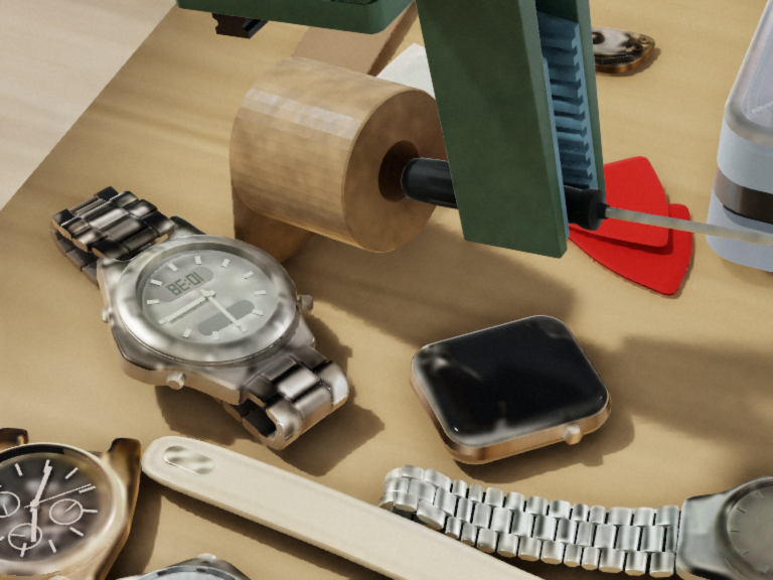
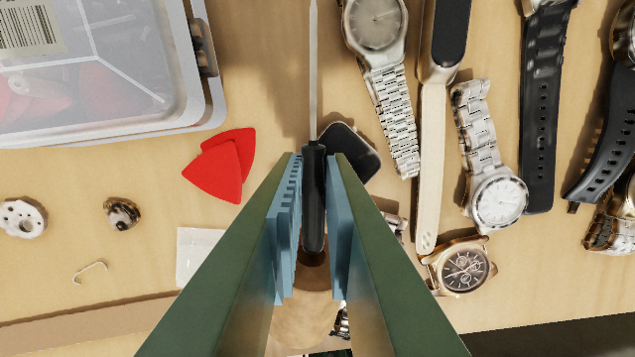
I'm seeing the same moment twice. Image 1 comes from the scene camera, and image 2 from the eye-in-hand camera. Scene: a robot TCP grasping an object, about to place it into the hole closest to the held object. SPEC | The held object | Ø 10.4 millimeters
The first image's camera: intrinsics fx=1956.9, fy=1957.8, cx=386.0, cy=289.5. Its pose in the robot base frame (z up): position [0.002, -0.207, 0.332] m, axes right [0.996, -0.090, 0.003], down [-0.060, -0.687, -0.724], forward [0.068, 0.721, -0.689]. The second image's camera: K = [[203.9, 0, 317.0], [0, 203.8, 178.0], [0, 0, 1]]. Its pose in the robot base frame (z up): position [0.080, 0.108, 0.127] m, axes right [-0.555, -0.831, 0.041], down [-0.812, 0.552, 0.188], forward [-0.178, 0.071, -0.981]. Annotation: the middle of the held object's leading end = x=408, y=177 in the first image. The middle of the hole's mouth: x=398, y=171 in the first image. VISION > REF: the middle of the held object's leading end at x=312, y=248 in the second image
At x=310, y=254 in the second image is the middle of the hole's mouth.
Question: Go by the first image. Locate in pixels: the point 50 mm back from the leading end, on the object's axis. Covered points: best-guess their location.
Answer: x=607, y=211
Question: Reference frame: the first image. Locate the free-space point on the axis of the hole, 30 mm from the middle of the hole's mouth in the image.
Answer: x=503, y=203
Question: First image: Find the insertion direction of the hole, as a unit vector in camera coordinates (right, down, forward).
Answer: [-0.77, -0.27, 0.58]
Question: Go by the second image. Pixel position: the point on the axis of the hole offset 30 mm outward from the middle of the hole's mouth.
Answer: x=322, y=197
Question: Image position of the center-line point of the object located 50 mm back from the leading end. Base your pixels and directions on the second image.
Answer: x=313, y=139
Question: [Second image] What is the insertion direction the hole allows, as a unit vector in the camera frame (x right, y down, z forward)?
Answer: [-0.18, 0.91, 0.38]
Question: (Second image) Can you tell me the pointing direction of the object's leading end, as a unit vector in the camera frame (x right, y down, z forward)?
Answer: [-0.01, 0.92, 0.39]
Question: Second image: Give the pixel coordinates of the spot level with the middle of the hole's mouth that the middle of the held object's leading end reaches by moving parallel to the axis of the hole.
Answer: x=311, y=253
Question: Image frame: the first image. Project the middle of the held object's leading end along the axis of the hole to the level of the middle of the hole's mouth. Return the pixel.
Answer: x=397, y=174
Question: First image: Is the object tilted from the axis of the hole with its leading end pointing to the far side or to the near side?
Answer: near side
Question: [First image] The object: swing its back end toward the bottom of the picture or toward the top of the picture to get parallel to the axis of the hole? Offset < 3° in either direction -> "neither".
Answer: down
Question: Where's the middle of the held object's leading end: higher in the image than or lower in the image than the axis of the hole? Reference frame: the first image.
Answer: lower
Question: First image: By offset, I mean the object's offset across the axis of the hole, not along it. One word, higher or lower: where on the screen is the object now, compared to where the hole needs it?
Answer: lower
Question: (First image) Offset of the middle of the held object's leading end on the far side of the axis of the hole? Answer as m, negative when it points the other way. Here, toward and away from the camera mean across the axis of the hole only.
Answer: 0.000
